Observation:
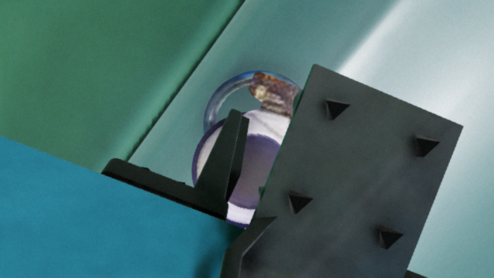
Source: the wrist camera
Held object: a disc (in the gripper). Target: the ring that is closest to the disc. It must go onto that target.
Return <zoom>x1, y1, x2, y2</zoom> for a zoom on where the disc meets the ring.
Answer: <zoom>160, 0, 420, 260</zoom>
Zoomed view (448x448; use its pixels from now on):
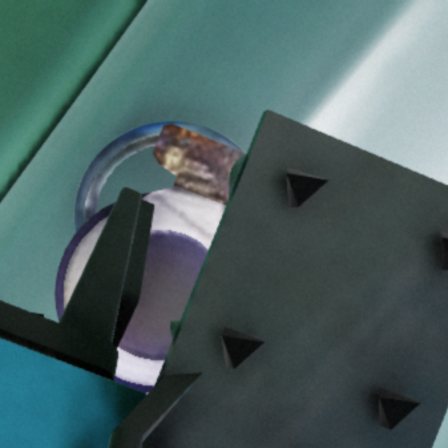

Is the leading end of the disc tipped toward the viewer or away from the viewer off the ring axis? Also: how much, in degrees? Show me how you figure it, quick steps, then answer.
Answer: If it were straight, the disc would be seen about 22° from end-on
It's seen about 14° from end-on
Its back end leans 22 - 14 = 8° toward the viewer, so its leading end points away from the viewer
So: Away, 8 degrees

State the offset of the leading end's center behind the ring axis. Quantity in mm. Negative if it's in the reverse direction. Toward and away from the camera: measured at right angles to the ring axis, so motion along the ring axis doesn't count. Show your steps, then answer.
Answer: Leading end at (171, 263), ring at (171, 220)
Gap along the axis ≈ 39.4 mm
Pushed straight on, it lands at (166, 205)
Its miss has a component of 15.3 px toward the viewer
Scale that way ≈ 3.76 px/mm
Offset = 15.3 / 3.76 = 4.1 mm
So: -4.1

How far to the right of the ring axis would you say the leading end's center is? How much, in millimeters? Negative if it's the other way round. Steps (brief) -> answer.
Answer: Leading end at (171, 263), ring at (171, 220)
Gap along the axis ≈ 39.4 mm
Pushed straight on, it lands at (166, 205)
Its miss has a component of 3.6 px to the left
Scale that way ≈ 3.97 px/mm
Offset = 3.6 / 3.97 = 0.9 mm
So: -0.9
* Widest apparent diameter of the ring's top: 193 px
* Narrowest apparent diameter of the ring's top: 182 px
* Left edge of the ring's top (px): (74, 228)
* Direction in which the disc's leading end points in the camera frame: [-0.02, -0.22, 0.98]
